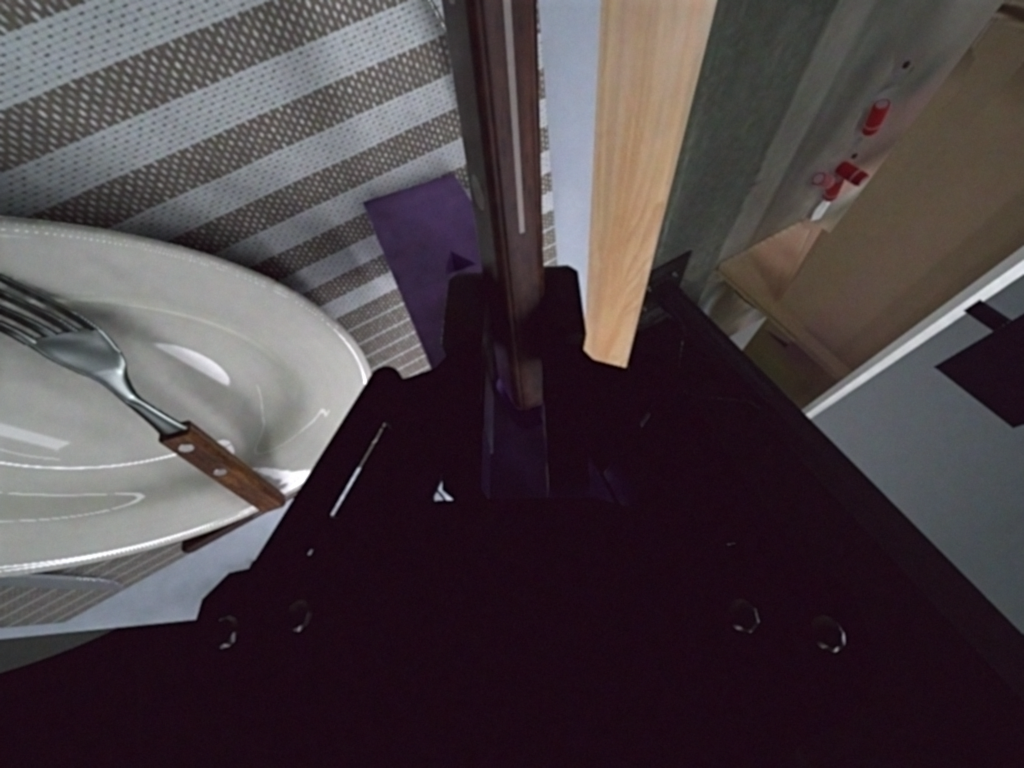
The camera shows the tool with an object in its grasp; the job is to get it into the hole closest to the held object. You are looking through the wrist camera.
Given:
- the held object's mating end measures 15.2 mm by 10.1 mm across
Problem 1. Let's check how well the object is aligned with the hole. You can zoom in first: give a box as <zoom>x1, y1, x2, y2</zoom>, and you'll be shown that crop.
<zoom>380, 210, 660, 490</zoom>
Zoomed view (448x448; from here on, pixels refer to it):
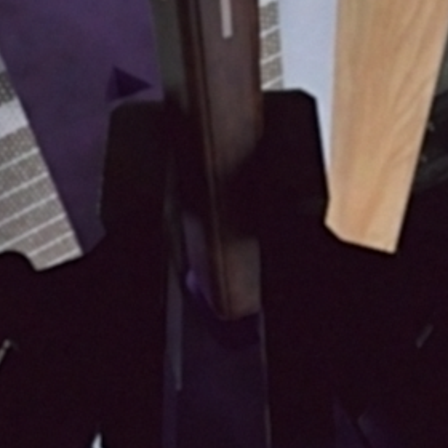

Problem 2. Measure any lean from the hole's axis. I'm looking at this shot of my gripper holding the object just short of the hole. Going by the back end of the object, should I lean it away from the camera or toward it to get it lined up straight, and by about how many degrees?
Toward the camera, 8°

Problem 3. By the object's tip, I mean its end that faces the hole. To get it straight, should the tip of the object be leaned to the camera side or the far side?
Lean it 8° to the far side.

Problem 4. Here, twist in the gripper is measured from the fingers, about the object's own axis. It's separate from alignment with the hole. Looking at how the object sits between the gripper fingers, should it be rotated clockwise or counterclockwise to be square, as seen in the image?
Clockwise

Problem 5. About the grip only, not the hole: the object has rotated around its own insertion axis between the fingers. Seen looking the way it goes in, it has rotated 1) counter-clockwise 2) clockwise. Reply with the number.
1

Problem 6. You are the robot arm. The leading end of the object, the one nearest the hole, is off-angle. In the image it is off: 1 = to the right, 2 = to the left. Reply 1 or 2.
1

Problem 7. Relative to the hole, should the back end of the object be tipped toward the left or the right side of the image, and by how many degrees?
Toward the right side, 2 degrees

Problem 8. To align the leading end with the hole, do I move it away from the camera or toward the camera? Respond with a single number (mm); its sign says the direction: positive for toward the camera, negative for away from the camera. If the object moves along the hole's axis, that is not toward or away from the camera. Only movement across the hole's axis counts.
0

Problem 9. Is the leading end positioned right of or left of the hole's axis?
left

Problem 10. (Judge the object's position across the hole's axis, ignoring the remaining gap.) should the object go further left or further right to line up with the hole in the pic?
further right

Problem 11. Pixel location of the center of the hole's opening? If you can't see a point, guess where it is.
(237, 296)

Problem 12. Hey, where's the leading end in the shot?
(228, 291)

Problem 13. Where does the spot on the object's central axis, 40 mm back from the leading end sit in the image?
(212, 109)

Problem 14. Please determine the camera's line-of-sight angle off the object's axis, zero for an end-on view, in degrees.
37 degrees

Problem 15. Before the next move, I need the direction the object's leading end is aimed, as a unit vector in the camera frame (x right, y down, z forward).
[0.07, 0.61, 0.79]

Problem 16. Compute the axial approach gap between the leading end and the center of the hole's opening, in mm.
3 mm

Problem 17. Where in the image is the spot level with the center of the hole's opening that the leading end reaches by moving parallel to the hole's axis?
(228, 298)
